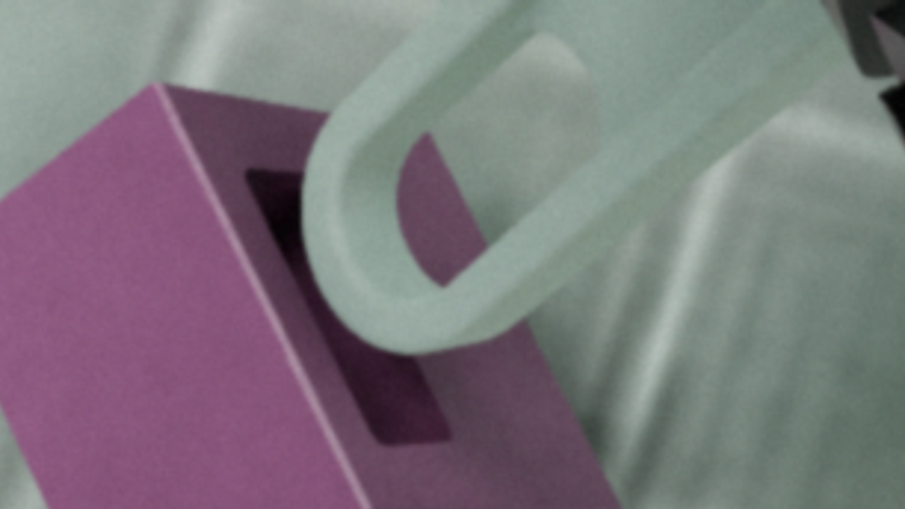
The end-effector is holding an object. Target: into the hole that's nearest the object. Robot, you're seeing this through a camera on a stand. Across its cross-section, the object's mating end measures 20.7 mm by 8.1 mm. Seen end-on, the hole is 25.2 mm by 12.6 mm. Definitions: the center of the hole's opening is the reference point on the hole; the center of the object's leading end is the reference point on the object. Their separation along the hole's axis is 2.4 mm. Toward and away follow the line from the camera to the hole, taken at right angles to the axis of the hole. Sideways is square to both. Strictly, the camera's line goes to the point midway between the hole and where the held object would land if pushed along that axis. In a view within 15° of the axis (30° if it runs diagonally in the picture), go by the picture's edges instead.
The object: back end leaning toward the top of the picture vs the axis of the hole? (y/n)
yes
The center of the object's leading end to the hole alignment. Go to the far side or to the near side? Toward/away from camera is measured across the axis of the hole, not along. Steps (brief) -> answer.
Leading end at (345, 283), hole at (349, 306)
Gap along the axis ≈ 2.4 mm
Pushed straight in, it lands at (322, 300)
Its miss has a component of 19.0 px to the near side
Scale that way ≈ 5.53 px/mm
Offset = 19.0 / 5.53 = 3.4 mm
So: far side
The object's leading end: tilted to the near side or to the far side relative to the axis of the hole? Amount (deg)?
far side, 11°
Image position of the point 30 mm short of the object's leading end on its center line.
(604, 54)
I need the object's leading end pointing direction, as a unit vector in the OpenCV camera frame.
[-0.62, 0.48, 0.63]
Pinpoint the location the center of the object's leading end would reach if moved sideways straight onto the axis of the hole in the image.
(372, 289)
